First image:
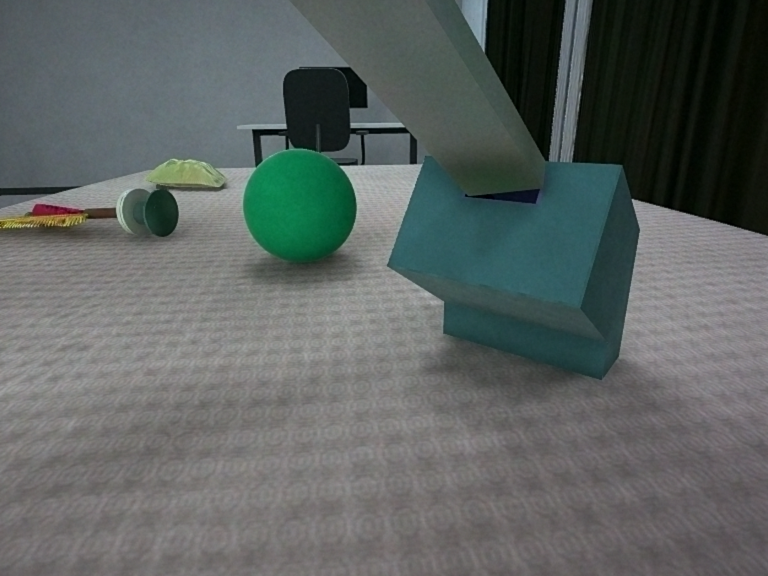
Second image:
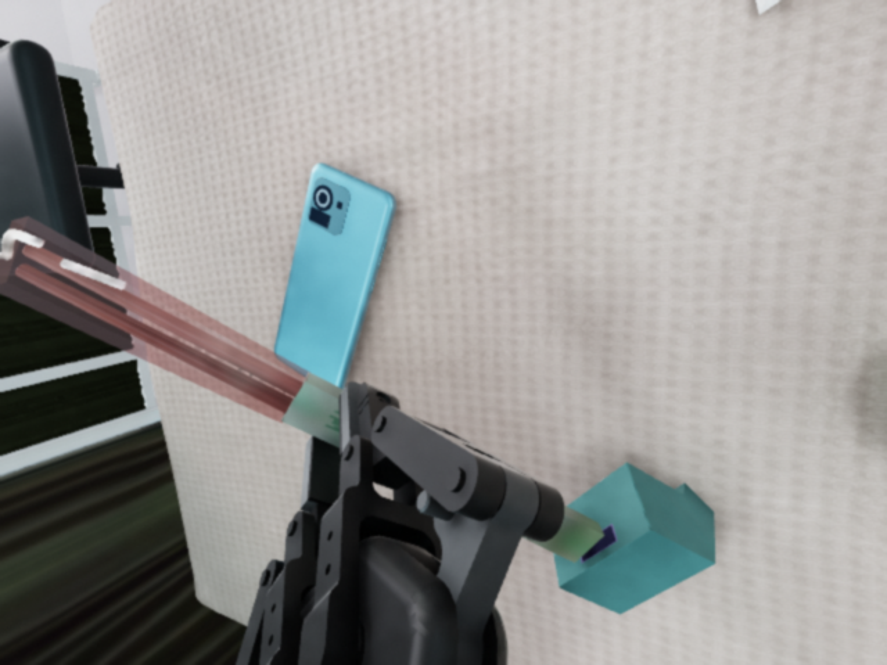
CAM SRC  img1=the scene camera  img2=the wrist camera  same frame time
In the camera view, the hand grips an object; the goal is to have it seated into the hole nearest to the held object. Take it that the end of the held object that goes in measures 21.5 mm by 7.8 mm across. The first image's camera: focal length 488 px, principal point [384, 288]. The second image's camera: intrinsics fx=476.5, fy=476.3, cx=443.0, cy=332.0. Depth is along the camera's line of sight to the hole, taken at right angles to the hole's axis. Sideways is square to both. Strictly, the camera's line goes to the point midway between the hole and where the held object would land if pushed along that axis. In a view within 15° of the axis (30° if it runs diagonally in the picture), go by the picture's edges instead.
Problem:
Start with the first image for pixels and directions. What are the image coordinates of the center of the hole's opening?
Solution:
[502, 186]

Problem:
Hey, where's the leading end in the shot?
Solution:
[505, 179]

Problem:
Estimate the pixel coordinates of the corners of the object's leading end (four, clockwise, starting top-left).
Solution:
[471, 171], [546, 162], [543, 188], [468, 196]

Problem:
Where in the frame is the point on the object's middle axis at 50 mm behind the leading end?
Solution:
[420, 63]

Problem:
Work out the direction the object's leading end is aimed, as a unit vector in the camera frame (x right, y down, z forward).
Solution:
[0.53, 0.28, 0.80]

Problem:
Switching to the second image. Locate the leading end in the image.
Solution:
[586, 542]

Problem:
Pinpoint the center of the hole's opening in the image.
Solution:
[596, 543]

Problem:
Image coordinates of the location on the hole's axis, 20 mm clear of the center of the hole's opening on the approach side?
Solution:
[566, 528]

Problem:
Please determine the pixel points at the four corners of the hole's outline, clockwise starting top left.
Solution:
[579, 546], [611, 524], [616, 541], [582, 562]

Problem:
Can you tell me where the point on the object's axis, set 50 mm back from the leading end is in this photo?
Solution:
[506, 502]

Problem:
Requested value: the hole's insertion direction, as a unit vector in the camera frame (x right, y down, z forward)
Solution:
[0.82, 0.49, 0.29]

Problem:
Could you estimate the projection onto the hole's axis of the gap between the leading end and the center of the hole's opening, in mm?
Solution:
4 mm

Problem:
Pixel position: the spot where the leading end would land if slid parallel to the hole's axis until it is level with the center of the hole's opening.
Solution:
[593, 546]

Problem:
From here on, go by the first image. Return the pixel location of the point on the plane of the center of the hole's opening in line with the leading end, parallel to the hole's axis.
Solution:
[510, 187]

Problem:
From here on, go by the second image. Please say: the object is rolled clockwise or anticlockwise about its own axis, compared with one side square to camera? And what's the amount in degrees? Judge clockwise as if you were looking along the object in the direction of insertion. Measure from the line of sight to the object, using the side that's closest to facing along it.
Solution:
clockwise, 34°

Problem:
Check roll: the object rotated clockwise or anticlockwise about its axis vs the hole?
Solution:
anticlockwise

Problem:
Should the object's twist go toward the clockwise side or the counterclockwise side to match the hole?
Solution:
clockwise

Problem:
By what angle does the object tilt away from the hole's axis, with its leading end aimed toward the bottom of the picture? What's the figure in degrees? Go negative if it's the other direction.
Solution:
1

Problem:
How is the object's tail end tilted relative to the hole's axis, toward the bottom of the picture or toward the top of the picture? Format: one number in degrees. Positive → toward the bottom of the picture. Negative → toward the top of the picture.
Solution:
-1

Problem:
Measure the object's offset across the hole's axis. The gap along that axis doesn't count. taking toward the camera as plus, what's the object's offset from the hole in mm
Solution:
-2 mm

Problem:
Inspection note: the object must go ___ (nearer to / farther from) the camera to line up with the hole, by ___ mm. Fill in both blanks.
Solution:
Nearer to, 2 mm

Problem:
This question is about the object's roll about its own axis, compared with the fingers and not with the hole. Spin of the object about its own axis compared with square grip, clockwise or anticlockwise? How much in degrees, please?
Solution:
0°
